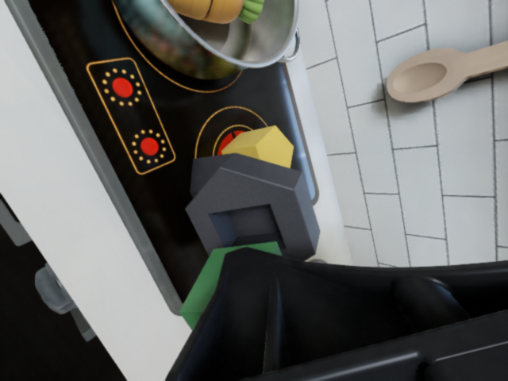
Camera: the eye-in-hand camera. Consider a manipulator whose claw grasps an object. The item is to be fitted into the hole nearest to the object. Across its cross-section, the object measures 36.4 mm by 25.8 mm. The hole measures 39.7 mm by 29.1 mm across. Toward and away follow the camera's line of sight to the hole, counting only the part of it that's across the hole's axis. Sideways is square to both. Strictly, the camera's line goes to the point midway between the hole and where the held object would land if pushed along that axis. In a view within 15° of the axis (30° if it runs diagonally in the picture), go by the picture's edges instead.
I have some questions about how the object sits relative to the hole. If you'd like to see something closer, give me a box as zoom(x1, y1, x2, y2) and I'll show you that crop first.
zoom(160, 170, 330, 340)
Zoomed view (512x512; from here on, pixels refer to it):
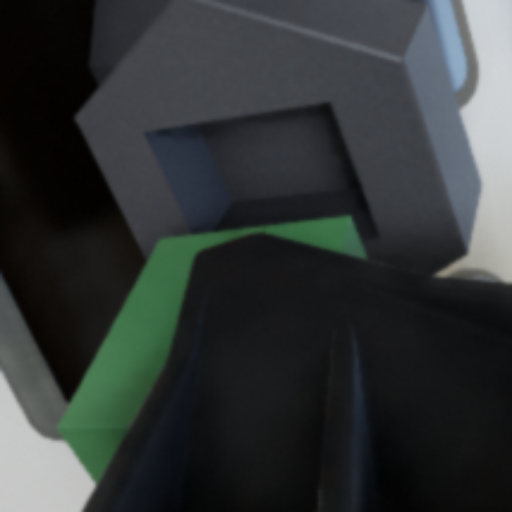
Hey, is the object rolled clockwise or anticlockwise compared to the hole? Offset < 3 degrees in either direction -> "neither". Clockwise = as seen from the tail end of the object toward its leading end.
neither
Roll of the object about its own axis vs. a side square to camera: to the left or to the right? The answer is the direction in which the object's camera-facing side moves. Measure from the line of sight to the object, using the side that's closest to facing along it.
Left
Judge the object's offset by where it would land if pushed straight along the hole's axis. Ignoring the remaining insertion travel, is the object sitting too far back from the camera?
Yes.
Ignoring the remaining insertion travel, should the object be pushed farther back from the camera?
No.
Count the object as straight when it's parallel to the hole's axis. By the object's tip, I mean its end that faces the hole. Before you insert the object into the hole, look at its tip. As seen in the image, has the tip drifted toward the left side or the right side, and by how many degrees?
The left side, 5 degrees
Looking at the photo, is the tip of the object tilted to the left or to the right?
To the left.
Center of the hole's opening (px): [259, 183]
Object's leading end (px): [276, 283]
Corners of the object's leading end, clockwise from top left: [159, 238], [350, 215], [396, 328], [215, 340]
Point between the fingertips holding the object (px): [261, 302]
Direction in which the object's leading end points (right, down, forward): [0.25, -0.50, 0.83]
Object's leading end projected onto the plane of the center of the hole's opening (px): [301, 233]
